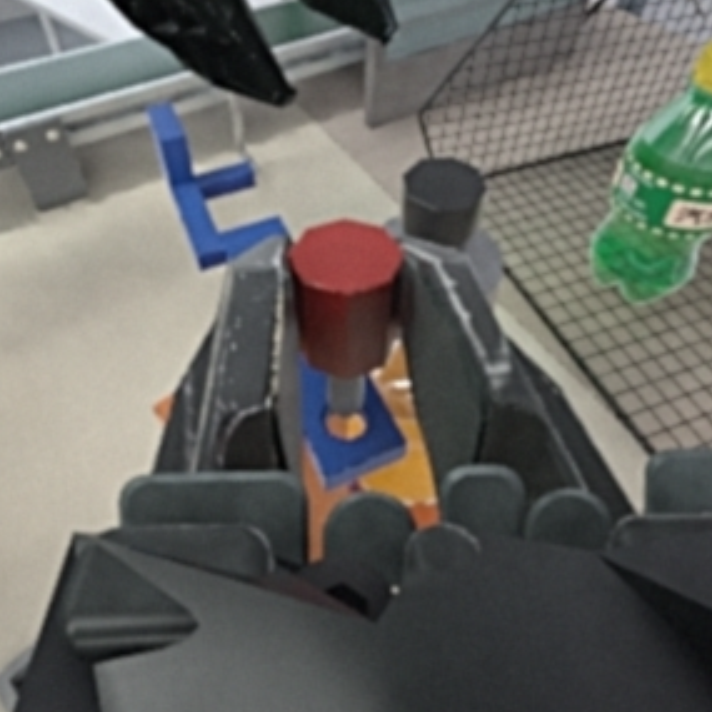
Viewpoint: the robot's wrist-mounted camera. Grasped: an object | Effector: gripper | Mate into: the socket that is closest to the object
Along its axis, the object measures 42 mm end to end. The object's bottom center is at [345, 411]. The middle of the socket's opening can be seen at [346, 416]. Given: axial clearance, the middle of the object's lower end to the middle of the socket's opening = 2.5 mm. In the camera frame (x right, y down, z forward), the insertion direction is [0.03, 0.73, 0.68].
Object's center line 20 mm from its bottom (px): [345, 345]
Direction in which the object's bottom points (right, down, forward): [0.03, 0.78, 0.62]
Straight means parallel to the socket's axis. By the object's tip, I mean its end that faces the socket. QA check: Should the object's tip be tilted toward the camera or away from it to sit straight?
The tip should be tilted 5° away from the camera.
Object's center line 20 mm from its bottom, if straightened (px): [345, 352]
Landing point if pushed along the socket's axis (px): [345, 417]
